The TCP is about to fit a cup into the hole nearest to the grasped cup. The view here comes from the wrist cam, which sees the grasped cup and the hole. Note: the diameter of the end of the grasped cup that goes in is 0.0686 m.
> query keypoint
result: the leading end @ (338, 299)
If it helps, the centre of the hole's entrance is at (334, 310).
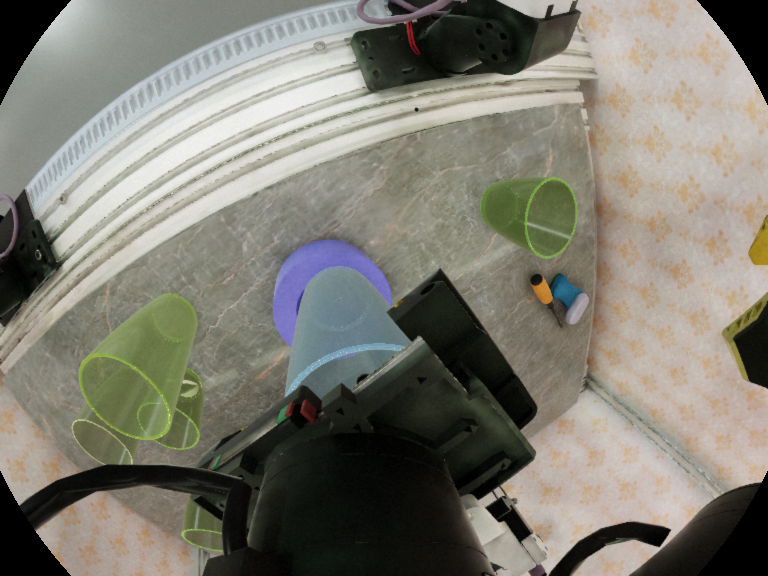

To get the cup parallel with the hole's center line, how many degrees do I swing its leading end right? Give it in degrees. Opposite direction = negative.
-3.5

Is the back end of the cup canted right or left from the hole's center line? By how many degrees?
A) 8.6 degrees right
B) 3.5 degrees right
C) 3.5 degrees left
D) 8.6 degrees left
C

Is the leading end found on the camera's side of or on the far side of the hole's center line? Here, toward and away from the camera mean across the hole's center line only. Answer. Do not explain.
camera's side

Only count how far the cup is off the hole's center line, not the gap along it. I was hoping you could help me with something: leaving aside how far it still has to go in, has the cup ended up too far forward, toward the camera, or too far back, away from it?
forward

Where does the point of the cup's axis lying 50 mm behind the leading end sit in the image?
(344, 327)

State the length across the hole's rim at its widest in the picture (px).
75 px

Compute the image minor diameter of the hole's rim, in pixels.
67 px

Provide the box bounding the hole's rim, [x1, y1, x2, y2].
[296, 274, 370, 342]

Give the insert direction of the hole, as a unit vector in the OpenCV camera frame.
[-0.29, -0.36, 0.89]

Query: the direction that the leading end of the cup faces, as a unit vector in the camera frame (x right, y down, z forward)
[-0.24, -0.37, 0.90]

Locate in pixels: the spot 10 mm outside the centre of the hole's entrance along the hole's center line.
(335, 315)

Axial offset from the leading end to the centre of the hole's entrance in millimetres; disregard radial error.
3.7 mm

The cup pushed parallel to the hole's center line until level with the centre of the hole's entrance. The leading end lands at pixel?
(337, 298)
